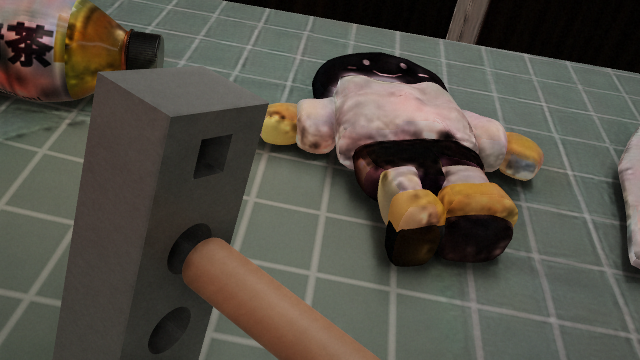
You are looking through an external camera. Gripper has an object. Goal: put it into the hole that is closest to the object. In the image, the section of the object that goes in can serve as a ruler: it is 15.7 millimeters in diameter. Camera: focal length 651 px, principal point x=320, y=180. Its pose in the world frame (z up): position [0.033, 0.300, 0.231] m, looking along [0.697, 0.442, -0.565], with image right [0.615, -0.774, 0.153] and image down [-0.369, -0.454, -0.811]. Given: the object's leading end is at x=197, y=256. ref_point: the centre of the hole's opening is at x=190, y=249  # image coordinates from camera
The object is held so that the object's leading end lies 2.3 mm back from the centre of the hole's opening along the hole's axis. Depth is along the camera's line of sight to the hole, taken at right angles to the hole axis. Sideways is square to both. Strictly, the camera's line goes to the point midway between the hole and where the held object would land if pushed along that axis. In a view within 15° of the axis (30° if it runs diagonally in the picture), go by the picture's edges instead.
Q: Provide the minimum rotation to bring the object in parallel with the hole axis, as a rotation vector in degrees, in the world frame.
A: [-5, 0, -2]
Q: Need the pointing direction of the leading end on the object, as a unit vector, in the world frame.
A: [-0.03, 1.00, 0.09]
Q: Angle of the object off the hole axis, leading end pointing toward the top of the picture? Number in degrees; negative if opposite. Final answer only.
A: 2
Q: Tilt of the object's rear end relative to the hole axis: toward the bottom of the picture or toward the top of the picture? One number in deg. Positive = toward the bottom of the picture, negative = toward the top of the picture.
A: 2
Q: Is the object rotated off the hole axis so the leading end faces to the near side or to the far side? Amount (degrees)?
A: near side, 5 degrees
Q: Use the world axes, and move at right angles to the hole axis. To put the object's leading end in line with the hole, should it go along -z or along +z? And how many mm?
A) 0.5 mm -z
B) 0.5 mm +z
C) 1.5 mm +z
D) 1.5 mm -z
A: C
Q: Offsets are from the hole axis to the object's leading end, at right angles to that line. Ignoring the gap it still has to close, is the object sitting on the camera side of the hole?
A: No
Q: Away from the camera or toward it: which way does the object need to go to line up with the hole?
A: toward
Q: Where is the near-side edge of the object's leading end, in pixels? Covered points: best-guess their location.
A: x=187, y=249
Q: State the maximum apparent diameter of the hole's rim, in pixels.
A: 60 px
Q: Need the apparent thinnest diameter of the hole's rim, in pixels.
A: 32 px
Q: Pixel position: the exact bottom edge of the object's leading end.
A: x=180, y=276
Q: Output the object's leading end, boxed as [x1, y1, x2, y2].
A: [178, 234, 215, 277]
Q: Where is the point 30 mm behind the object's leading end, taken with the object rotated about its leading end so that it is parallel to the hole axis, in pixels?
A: x=277, y=314
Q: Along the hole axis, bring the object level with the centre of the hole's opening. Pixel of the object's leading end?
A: x=191, y=252
